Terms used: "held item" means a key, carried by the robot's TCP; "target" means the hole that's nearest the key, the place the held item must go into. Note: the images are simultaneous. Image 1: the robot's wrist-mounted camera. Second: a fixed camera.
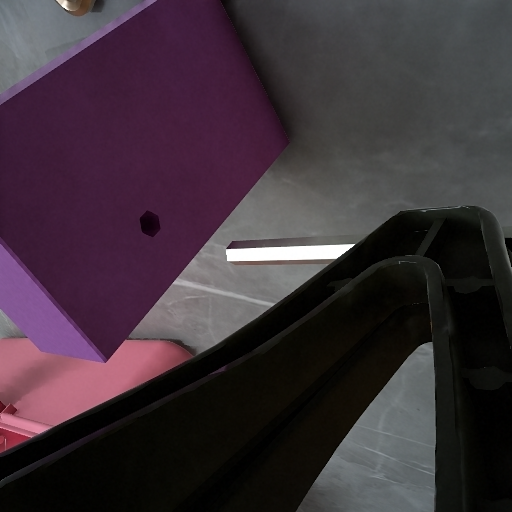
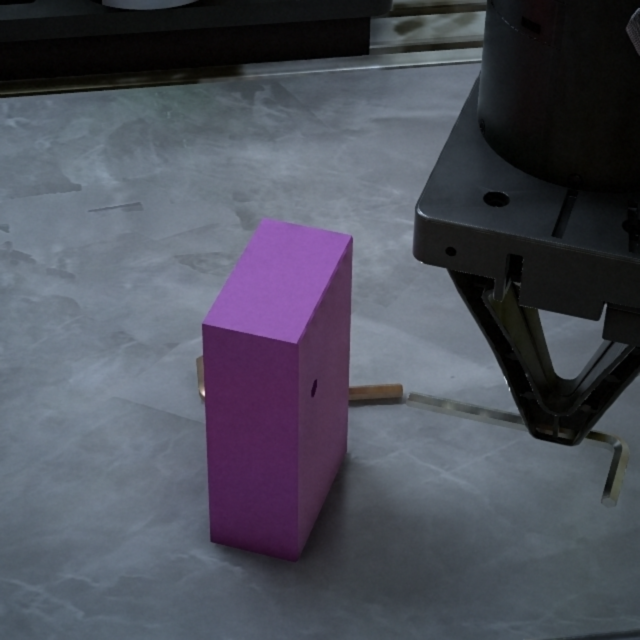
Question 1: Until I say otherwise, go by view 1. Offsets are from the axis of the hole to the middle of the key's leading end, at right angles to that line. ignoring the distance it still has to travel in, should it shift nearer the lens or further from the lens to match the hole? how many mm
further from the lens, 3.7 mm

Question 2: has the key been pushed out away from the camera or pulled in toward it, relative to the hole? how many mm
pulled in toward the camera, 3.7 mm

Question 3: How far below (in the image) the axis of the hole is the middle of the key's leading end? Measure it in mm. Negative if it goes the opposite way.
7.1

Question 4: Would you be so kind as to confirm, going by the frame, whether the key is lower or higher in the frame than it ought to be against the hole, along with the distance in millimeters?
Lower, 7.1 mm

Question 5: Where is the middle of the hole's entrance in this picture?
(150, 223)

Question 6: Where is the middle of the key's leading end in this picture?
(231, 253)

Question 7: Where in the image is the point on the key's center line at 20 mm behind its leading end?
(322, 251)

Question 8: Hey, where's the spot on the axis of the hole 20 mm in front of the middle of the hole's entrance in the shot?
(213, 217)

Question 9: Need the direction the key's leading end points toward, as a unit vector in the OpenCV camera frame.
[-0.75, 0.01, 0.66]

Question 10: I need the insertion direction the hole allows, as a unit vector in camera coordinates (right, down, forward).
[-0.75, 0.03, 0.66]

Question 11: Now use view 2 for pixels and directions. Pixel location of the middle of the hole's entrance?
(314, 388)

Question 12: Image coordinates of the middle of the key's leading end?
(407, 398)

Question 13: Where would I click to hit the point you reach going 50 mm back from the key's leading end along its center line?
(587, 438)

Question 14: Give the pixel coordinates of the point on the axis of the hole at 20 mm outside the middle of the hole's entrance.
(382, 403)

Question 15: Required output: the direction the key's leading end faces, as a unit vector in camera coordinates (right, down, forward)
[-0.95, -0.20, 0.24]

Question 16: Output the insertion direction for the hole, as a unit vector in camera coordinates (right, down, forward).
[-0.95, -0.20, 0.23]

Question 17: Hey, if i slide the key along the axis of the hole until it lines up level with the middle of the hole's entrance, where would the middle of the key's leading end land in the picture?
(310, 377)

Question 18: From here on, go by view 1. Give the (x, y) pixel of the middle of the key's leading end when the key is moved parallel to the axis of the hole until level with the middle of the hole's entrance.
(139, 256)

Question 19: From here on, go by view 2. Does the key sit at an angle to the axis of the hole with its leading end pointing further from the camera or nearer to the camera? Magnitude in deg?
further, 1°

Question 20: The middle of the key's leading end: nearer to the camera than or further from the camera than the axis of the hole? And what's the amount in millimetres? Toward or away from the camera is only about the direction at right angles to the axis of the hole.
nearer, 7.4 mm
